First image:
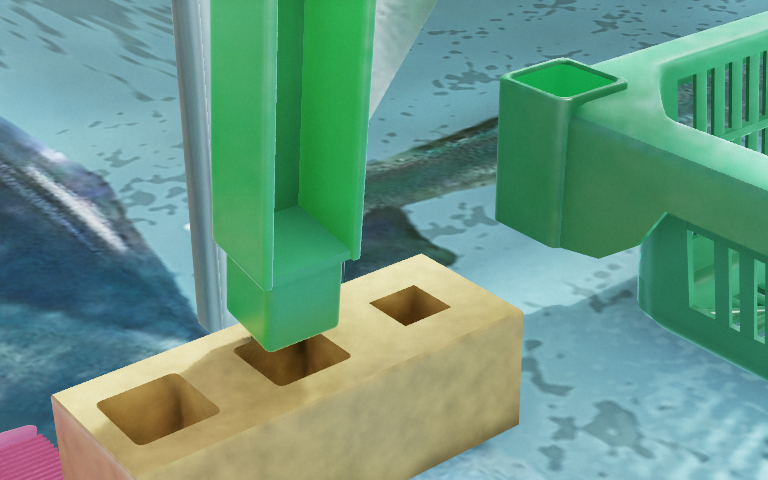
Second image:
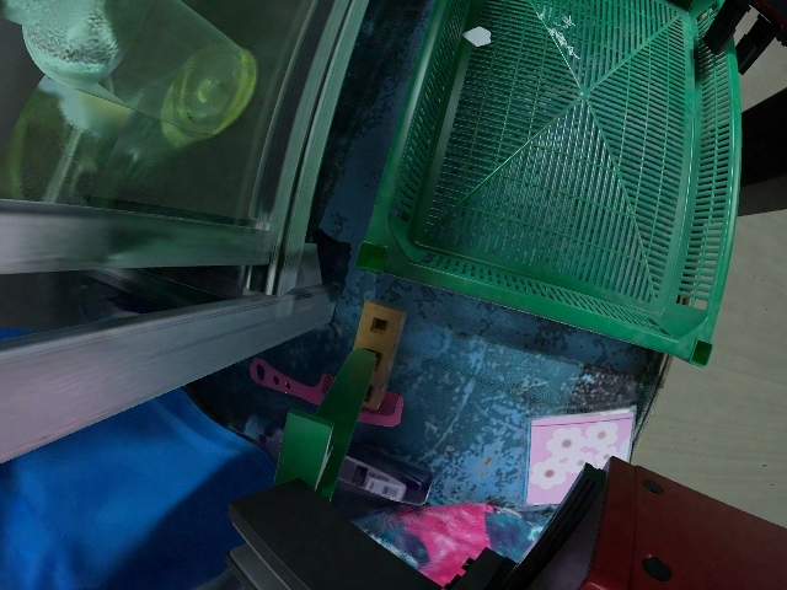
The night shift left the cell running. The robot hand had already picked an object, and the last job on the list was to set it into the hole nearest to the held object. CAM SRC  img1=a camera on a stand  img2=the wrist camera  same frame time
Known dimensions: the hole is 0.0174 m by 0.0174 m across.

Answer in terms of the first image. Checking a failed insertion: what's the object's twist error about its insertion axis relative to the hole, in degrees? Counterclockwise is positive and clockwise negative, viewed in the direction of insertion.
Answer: -3°

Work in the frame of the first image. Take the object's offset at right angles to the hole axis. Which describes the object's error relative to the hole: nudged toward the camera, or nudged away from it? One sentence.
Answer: It's nudged away from the camera.

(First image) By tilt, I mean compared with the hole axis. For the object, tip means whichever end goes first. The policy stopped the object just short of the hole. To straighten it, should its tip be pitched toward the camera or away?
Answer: Its tip should be pitched toward the camera.

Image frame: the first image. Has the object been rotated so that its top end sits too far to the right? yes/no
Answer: yes

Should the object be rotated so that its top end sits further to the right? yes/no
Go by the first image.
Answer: no

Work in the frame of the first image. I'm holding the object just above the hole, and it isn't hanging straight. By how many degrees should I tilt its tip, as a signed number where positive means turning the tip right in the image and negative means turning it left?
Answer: 4°

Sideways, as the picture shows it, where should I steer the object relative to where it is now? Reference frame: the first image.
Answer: Further right

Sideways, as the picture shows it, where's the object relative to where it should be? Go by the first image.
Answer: Too far left

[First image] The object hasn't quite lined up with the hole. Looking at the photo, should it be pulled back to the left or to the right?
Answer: It should be pulled back to the right.
